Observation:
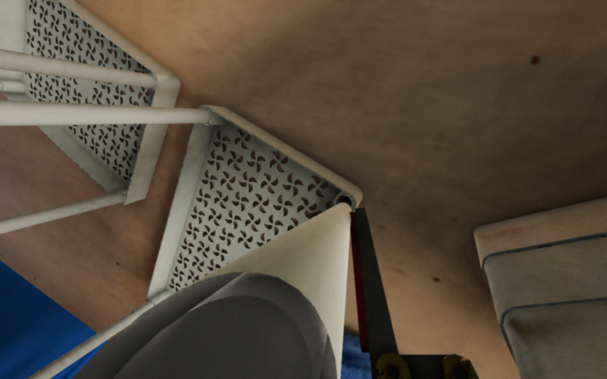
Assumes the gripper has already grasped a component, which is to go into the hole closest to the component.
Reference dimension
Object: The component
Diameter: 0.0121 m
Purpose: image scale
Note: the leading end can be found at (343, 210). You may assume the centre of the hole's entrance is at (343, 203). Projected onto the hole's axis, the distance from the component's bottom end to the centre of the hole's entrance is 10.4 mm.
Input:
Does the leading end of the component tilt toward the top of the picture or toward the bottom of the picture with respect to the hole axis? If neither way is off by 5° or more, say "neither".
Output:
Down

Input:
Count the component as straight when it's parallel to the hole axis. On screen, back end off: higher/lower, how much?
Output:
Higher, 15.4°

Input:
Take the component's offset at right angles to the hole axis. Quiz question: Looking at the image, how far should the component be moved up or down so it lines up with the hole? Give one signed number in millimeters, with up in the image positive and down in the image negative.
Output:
+2 mm

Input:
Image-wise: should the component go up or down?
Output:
Up

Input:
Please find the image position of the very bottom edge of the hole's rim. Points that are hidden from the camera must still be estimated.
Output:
(343, 210)

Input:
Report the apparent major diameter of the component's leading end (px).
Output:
17

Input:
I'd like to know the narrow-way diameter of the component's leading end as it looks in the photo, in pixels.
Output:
16

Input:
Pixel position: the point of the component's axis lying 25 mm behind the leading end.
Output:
(341, 212)

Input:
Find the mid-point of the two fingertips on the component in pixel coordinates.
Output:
(339, 227)

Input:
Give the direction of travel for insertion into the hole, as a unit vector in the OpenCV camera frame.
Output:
[0.41, -0.22, 0.88]

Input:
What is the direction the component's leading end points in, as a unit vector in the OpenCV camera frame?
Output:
[0.17, 0.02, 0.98]

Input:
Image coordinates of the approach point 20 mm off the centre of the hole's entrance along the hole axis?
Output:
(335, 210)

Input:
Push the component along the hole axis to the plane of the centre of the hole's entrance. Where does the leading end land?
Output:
(346, 206)
